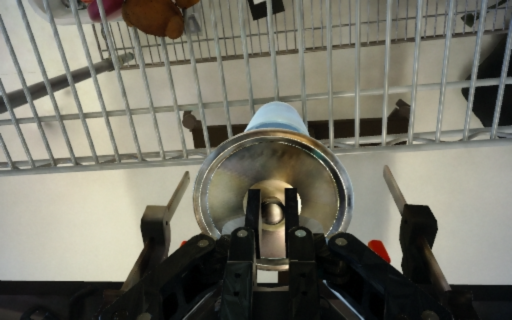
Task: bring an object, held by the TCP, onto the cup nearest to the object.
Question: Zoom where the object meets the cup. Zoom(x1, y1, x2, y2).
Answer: zoom(160, 60, 380, 280)
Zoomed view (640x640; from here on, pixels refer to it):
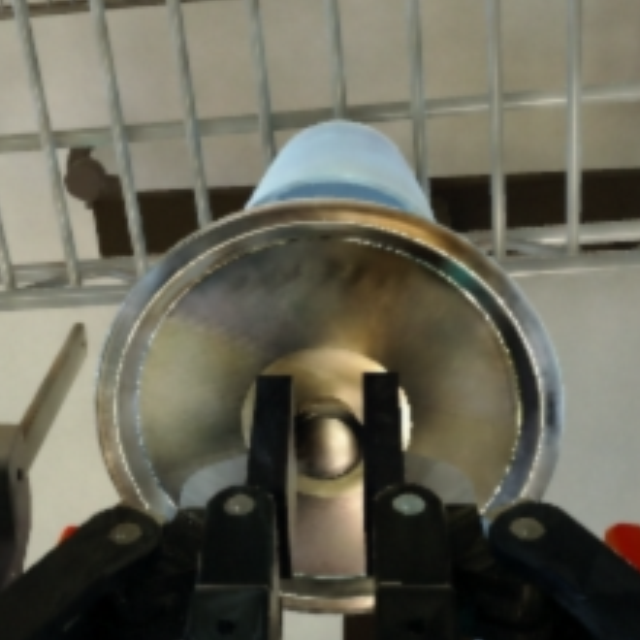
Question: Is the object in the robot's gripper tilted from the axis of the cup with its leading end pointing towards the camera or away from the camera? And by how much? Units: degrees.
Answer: away, 4 deg
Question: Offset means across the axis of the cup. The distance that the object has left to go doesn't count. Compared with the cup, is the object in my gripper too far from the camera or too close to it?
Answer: It's too far from the camera.
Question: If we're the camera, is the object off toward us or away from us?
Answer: away from us
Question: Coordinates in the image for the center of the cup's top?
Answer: [334, 287]
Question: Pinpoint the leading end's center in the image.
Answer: [326, 415]
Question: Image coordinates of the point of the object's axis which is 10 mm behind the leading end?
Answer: [325, 437]
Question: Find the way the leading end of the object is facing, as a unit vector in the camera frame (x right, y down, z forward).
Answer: [0.06, -0.35, 0.93]
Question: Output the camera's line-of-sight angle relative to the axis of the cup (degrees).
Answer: 25 deg
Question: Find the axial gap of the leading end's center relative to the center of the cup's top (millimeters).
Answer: 7.1 mm
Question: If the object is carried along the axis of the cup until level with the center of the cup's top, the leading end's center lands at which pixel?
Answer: [327, 398]
